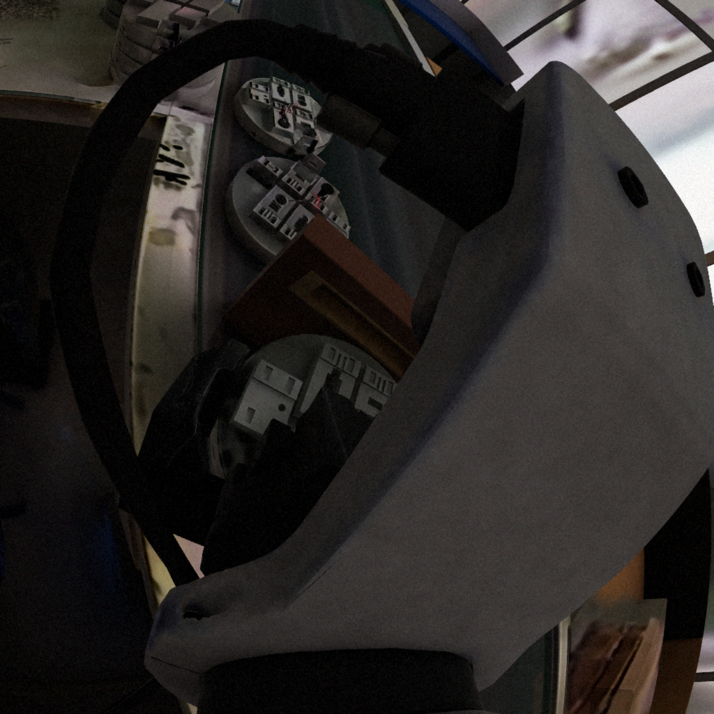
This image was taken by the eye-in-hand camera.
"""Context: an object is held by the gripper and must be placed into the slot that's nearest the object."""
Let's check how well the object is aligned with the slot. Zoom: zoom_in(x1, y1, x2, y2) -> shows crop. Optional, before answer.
zoom_in(310, 220, 510, 420)
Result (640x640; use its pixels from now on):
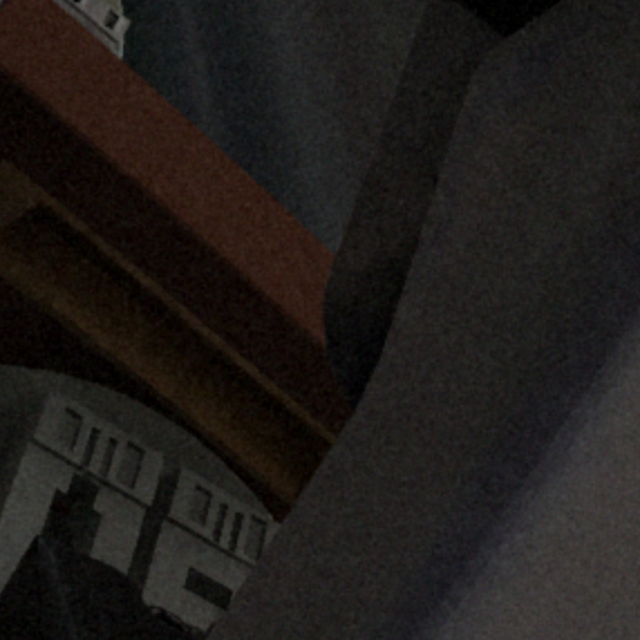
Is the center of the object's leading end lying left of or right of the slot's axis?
left
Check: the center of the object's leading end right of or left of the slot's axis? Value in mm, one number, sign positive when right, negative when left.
-2.1
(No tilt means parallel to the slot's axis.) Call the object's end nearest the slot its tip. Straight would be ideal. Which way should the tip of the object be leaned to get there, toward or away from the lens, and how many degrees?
Toward the lens, 2.0°
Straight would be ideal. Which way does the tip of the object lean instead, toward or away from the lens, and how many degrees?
Away from the lens, 2.0°
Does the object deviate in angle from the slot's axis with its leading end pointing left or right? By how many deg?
3.7° left
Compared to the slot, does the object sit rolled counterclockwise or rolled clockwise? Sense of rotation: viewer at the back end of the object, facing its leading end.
counterclockwise
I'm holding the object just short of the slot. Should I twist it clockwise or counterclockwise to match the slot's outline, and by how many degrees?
Clockwise, 6.9 degrees.
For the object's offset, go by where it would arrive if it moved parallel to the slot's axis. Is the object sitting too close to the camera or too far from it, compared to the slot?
Too far
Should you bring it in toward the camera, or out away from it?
In toward the camera
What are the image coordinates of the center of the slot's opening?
(180, 364)
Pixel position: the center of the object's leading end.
(141, 428)
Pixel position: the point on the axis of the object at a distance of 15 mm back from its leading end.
(119, 501)
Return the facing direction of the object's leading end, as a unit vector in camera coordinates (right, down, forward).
[0.24, -0.79, 0.57]
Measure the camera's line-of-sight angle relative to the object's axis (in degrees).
55.0
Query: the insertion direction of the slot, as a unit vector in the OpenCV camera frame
[0.31, -0.78, 0.54]
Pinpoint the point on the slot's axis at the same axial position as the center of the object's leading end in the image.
(172, 384)
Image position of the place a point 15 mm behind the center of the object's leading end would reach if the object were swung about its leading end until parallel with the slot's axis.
(112, 500)
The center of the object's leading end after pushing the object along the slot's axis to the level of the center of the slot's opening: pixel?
(149, 408)
